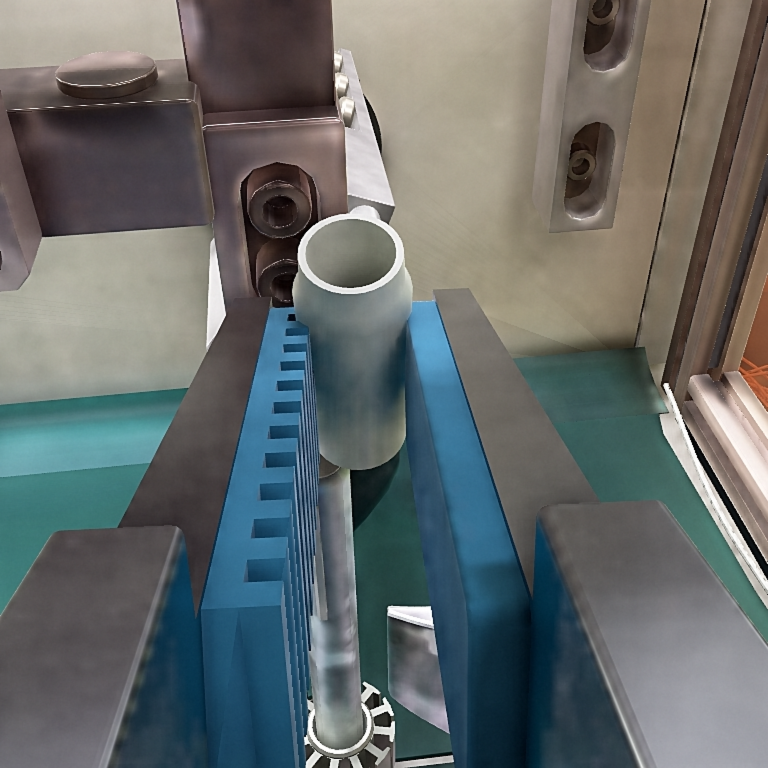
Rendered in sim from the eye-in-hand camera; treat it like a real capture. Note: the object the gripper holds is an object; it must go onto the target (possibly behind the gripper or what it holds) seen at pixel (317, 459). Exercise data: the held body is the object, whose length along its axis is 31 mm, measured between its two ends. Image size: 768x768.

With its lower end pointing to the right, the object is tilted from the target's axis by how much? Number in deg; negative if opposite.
1

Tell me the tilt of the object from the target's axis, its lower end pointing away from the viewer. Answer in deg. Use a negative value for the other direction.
18

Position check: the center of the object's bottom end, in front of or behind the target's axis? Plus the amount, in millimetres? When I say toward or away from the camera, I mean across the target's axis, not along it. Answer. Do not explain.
Behind, 0.2 mm
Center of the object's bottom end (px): (358, 429)
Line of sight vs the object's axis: 30 degrees
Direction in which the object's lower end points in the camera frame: [0.00, 0.54, 0.84]
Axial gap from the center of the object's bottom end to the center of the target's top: 4.2 mm
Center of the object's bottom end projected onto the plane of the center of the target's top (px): (359, 455)
